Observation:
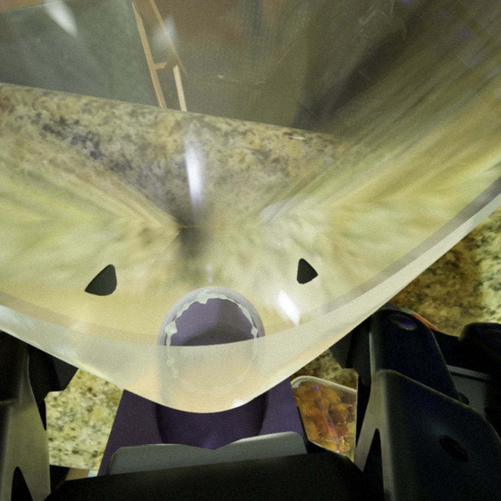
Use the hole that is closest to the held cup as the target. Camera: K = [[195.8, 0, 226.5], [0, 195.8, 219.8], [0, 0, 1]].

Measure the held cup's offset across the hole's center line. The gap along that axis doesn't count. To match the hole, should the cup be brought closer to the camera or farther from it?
Closer

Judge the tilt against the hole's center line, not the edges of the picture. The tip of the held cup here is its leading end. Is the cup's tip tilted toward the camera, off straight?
No.

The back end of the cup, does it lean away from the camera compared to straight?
No
